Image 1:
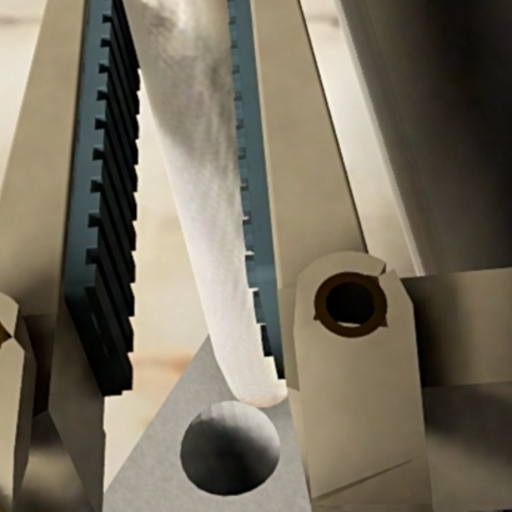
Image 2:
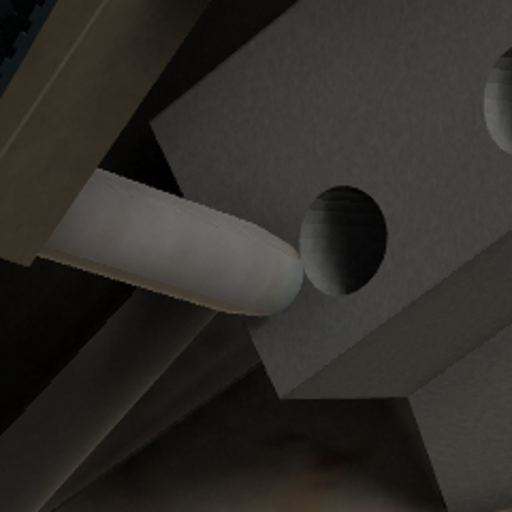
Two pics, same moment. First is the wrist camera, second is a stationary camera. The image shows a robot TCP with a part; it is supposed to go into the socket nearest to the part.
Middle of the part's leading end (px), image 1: (261, 375)
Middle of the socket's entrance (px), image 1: (228, 446)
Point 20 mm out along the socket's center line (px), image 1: (213, 364)
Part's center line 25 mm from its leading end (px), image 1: (243, 293)
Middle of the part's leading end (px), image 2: (273, 279)
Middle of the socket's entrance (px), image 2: (342, 241)
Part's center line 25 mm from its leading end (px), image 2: (193, 254)
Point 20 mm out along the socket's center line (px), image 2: (270, 237)
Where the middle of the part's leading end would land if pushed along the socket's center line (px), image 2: (287, 280)
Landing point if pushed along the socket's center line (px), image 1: (264, 390)

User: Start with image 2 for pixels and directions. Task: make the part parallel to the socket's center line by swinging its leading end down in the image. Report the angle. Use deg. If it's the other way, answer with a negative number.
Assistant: -8.0

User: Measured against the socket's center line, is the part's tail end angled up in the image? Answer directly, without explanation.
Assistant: Yes

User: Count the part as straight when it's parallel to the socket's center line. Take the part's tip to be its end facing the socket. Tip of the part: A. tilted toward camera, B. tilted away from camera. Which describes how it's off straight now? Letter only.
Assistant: B

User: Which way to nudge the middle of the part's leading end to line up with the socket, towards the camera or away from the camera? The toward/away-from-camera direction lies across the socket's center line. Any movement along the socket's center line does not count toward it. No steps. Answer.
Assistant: Towards

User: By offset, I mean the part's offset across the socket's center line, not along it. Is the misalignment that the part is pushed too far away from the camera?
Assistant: Yes
